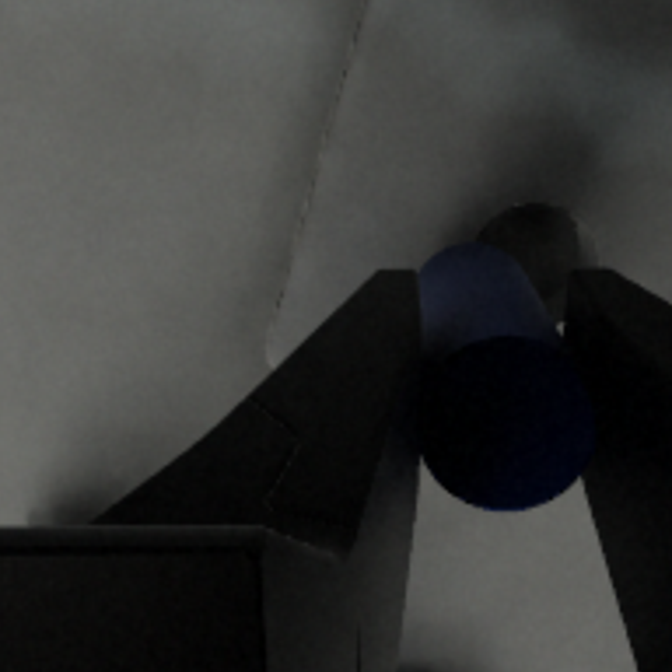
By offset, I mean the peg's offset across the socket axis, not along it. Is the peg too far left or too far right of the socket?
left

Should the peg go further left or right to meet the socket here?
right

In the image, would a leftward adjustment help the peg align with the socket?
No

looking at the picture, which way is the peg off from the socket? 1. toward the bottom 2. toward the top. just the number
1

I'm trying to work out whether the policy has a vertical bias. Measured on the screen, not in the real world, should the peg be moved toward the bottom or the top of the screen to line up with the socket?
Top

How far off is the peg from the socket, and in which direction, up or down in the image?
4.5 mm down
